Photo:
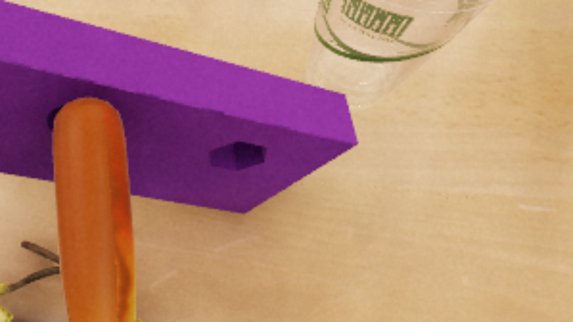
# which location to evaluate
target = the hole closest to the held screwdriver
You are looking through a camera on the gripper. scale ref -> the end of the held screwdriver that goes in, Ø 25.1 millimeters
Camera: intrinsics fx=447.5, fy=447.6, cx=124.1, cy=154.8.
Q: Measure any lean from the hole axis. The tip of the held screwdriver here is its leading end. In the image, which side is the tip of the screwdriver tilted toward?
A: Left
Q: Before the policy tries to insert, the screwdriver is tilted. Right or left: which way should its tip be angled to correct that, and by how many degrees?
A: Right, 8 degrees
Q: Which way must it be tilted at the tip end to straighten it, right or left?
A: right
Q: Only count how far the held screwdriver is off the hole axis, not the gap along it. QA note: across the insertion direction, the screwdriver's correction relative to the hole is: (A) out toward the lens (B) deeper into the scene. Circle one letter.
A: B
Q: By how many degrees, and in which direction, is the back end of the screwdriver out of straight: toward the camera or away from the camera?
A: 16°, away from the camera
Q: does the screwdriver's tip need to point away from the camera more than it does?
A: yes
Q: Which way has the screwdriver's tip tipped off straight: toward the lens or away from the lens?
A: Toward the lens, by 16°.
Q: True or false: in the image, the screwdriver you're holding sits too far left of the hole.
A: False
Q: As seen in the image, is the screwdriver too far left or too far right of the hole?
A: Too far right
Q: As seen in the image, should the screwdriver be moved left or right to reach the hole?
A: Left
